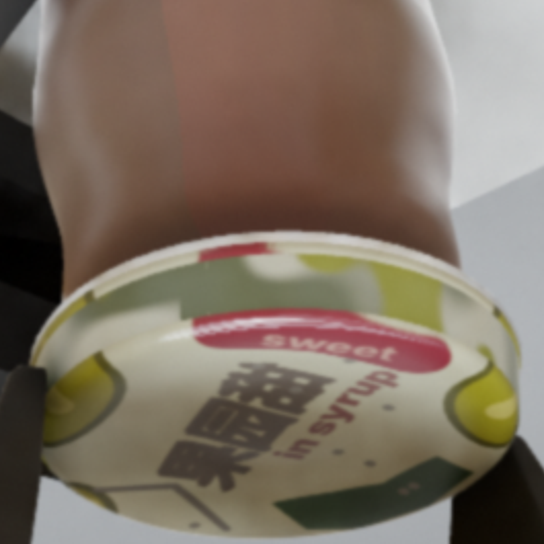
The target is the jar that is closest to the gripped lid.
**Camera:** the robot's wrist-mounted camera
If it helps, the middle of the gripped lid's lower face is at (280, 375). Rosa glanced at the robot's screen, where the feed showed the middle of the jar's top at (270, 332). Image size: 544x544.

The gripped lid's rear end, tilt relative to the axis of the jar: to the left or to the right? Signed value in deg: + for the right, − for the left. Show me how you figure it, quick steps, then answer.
Leading end at (280, 375)
10 mm back along its center line: (282, 449)
If it were straight, that would be at (288, 448)
The difference has a component of 5.8 px to the left
At about 8.6 px/mm, that's 5.8 / 8.6 = 0.7 mm
Its rear end leans asin(0.7 / 10) = 4° that way, so its leading end points to the right
So: -4
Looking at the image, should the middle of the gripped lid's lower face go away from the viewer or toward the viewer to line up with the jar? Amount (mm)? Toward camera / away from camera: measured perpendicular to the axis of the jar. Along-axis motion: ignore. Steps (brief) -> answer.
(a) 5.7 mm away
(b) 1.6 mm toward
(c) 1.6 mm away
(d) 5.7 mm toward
Leading end at (280, 375), jar at (270, 332)
Gap along the axis ≈ 10.3 mm
Pushed straight on, it lands at (273, 307)
Its miss has a component of 24.6 px toward the viewer
Scale that way ≈ 4.34 px/mm
Offset = 24.6 / 4.34 = 5.7 mm
So: a
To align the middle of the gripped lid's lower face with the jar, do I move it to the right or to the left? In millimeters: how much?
0.7 mm left
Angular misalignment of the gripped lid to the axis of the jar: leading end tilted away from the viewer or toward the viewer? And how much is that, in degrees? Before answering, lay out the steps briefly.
If it were straight, the gripped lid would be seen about 59° from end-on
It's seen about 59° from end-on
Its rear end leans 59 - 59 = 0°
So: 0°
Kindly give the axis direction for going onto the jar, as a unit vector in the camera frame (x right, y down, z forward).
[-0.14, -0.79, 0.60]
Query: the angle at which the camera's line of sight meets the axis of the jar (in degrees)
56
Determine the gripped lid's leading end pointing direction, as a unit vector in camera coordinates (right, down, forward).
[-0.07, -0.80, 0.60]
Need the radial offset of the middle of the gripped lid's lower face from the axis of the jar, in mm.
5.7
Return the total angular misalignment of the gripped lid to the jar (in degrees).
4
